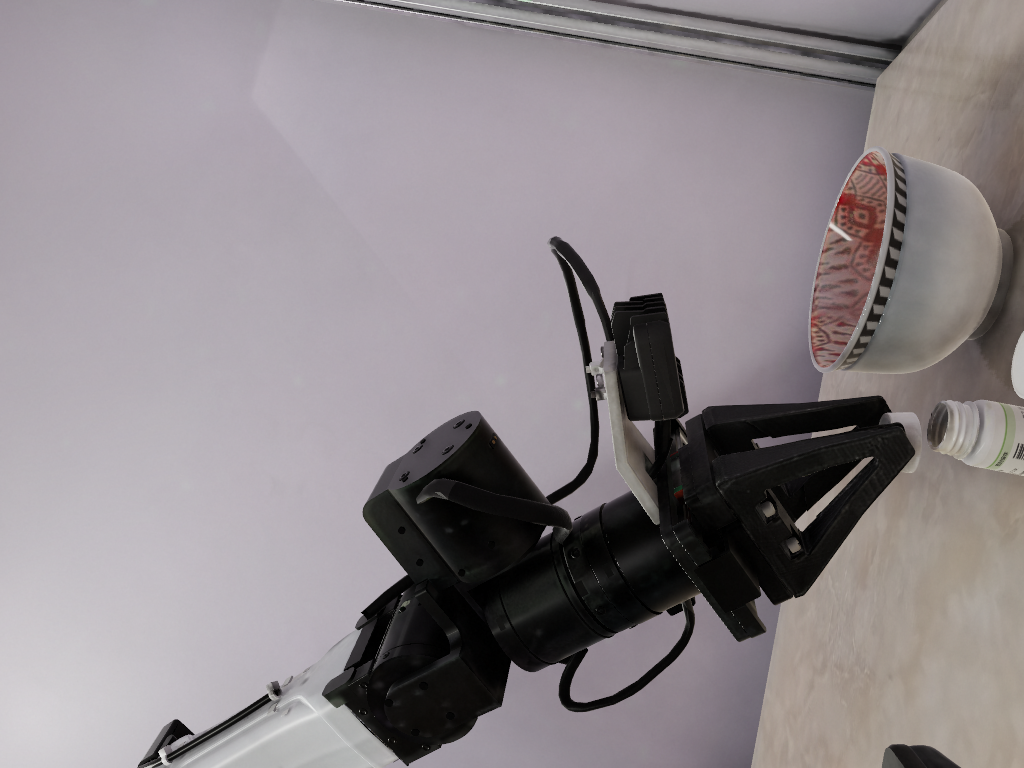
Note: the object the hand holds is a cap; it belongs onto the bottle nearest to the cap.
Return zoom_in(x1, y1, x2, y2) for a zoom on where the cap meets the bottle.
zoom_in(850, 370, 1010, 530)
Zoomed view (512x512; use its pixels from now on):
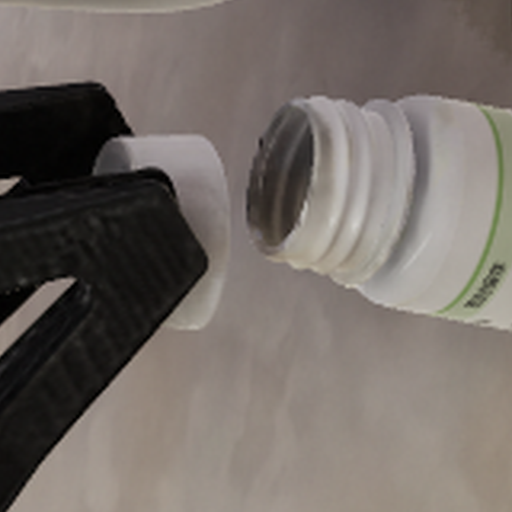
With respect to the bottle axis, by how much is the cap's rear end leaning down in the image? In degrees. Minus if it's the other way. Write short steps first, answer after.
Leading end at [198, 232]
10 mm back along its center line: [121, 229]
If it were straight, that would be at [124, 218]
The difference has a component of 11.7 px down in the image
At about 7.36 px/mm, that's 11.7 / 7.36 = 1.6 mm
Its rear end leans asin(1.6 / 10) = 9° that way, so its leading end points up in the image
Answer: 9
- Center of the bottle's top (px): [280, 178]
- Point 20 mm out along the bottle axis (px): [131, 150]
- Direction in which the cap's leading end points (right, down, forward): [0.99, 0.03, -0.12]
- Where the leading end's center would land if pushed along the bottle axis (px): [268, 245]
